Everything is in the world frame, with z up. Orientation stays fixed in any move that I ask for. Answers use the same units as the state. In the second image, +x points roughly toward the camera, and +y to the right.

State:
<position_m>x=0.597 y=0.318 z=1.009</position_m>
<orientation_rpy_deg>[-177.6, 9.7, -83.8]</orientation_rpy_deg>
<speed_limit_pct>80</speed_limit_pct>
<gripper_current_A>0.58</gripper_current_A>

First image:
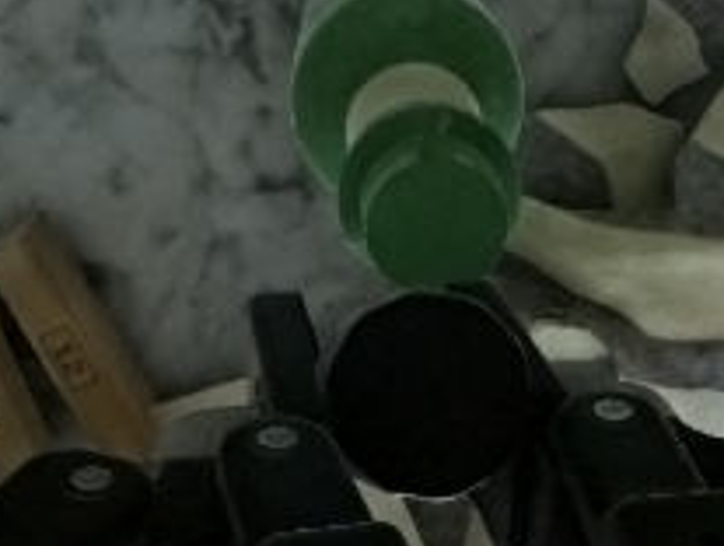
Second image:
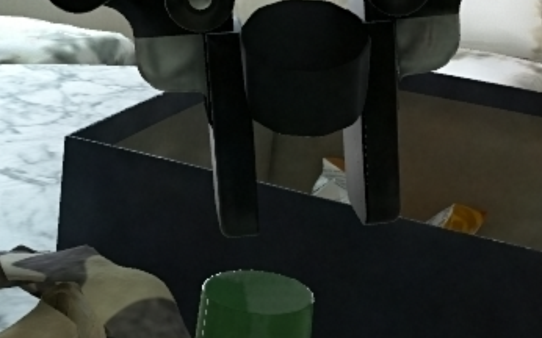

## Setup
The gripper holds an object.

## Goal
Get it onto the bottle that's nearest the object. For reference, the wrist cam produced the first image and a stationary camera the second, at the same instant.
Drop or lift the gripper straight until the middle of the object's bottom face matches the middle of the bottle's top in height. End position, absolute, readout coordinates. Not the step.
x=0.597 y=0.318 z=0.975
